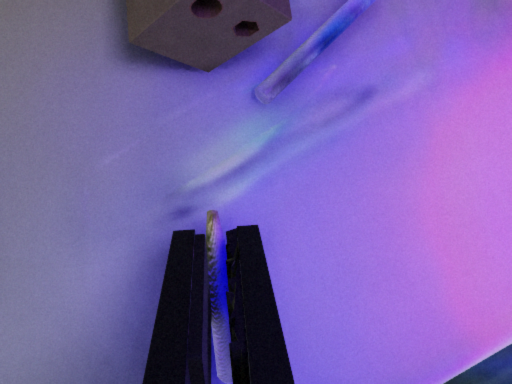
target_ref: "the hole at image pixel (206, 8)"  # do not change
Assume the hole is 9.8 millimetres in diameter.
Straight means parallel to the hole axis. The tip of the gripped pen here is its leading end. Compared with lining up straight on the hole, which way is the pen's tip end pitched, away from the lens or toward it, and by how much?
Toward the lens, 33°
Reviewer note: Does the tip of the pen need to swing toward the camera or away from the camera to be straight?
The tip needs to swing 33° away from the camera.
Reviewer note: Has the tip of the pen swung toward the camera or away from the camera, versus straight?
The tip has swung 33° toward the camera.
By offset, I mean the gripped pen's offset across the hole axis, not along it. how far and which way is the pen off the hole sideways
5 mm left
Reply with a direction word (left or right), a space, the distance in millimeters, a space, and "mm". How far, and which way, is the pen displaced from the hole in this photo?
left 5 mm
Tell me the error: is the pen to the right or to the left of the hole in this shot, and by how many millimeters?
To the left, 5 millimeters
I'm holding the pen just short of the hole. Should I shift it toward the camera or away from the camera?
I should shift it toward the camera.
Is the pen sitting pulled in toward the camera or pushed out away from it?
Pushed out away from the camera, 5 mm.
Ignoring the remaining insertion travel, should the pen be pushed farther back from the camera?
No.
